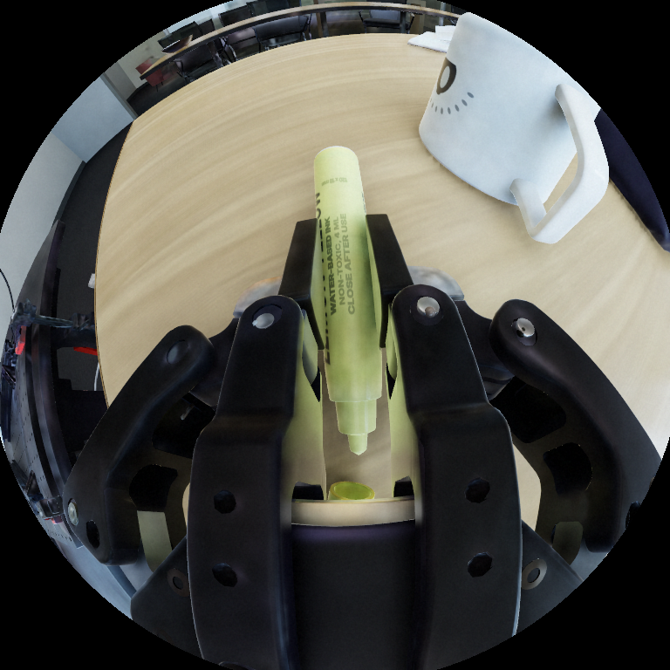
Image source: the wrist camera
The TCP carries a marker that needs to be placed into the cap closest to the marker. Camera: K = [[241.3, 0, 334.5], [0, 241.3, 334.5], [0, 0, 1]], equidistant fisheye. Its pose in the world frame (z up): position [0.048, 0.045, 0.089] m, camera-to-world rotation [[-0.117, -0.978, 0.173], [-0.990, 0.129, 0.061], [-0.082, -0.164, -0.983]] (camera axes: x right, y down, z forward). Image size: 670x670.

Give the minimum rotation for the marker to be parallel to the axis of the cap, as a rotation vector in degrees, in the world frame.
[1, 3, -12]
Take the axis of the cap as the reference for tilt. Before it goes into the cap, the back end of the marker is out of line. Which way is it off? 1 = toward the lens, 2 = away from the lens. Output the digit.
1
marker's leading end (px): [358, 455]
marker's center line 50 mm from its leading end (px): [348, 299]
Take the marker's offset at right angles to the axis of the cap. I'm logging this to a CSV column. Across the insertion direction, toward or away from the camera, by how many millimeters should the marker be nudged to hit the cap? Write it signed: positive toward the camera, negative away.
-3
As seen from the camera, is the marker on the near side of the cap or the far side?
near
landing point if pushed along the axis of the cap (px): [351, 494]
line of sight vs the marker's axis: 67°
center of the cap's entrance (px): [352, 490]
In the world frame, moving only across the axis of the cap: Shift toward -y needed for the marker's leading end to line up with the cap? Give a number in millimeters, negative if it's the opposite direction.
0
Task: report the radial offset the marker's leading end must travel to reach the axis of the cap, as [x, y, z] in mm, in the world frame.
[-0.1, -0.4, -3.2]
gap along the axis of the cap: 15 mm
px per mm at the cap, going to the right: 2.9
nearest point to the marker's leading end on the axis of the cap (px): [359, 452]
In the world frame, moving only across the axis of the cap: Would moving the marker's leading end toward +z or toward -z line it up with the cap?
-z
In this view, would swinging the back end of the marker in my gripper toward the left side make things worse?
Yes
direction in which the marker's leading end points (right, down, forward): [0.07, 0.99, -0.11]
